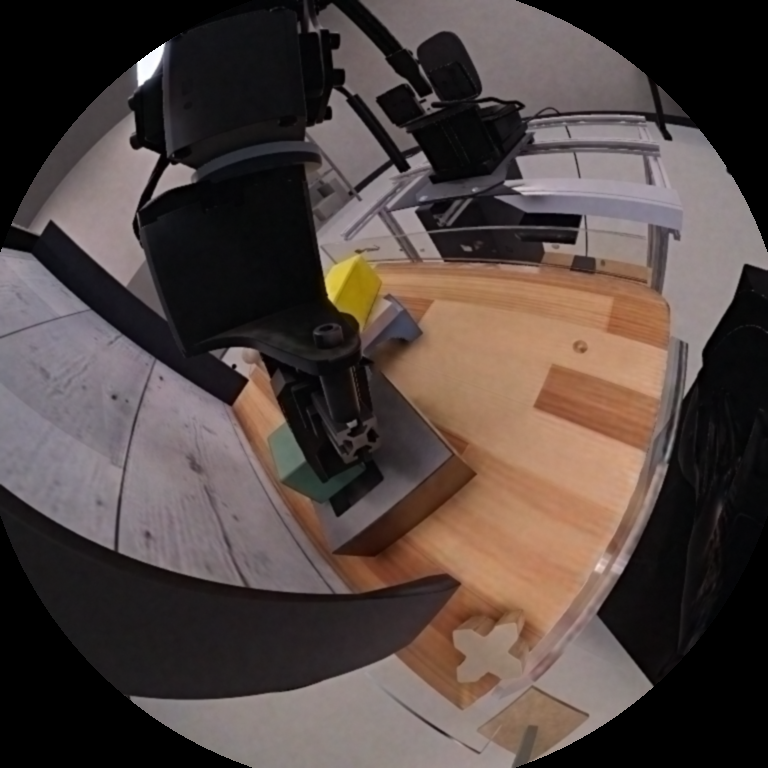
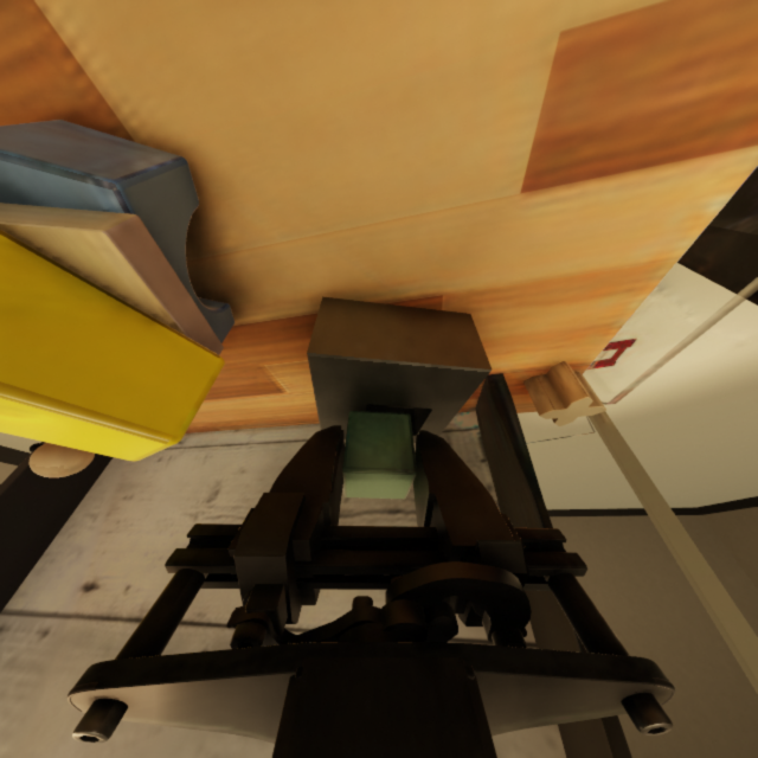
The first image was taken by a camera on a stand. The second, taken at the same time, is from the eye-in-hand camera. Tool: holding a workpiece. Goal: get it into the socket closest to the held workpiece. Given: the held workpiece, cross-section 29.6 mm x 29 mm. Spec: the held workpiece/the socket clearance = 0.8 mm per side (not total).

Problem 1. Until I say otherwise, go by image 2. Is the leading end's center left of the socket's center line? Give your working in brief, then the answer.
Leading end at [377, 428], socket at [394, 421]
Gap along the axis ≈ 2.2 mm
Pushed straight in, it lands at [377, 424]
Its miss has a component of 16.4 px left
Scale that way ≈ 1.91 px/mm
Offset = 16.4 / 1.91 = 8.6 mm
Final answer: Yes

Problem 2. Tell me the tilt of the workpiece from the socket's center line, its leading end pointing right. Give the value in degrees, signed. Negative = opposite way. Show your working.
Leading end at [377, 428]
20 mm back along its center line: [377, 465]
If it were straight, that would be at [377, 467]
The difference has a component of 0.6 px right
At about 2.16 px/mm, that's 0.6 / 2.16 = 0.3 mm
Its tail end leans asin(0.3 / 20) = 1° that way, so its leading end points left
Final answer: -1

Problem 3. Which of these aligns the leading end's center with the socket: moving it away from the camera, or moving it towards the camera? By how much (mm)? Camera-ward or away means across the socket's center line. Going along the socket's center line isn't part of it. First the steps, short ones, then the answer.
Image 2: leading end at [377, 428], socket at [394, 421]
Image 1: leading end at [332, 466], socket at [347, 474]
Let g be the gap along the axis, d the offset away from image 2's camera, and s the offset to the right in image 2
s ≈ -8.6 mm
In image 2 it looks 3.1 mm out along the axis: 0.89 g + 0.46 d + 0.02 s = 3.1
In image 1 it looks -0.8 mm across the axis (down is positive): 0.92 d + 0.4 s = -0.8
Solving: g = 2.2 mm, d = 2.9 mm
Final answer: Towards, 2.9 mm

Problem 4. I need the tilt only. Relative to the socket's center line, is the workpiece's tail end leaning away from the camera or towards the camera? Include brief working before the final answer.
If it were straight, the workpiece would be seen about 64° from end-on
It's seen about 56° from end-on
Its tail end leans 64 - 56 = 8° towards the camera, so its leading end points away from the camera
Final answer: Towards

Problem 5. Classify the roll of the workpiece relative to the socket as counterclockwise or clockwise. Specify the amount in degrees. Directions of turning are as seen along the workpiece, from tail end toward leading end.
Counterclockwise, 3°

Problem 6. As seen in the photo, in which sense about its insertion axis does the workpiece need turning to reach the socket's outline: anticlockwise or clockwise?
clockwise
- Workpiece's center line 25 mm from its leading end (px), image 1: [301, 443]
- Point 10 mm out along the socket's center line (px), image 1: [333, 468]
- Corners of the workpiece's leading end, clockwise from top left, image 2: [348, 409], [410, 412], [402, 443], [349, 441]
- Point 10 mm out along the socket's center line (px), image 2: [395, 440]
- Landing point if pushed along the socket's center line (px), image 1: [335, 468]

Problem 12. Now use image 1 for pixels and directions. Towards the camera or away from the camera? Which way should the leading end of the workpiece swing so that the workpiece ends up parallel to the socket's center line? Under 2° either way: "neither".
Towards
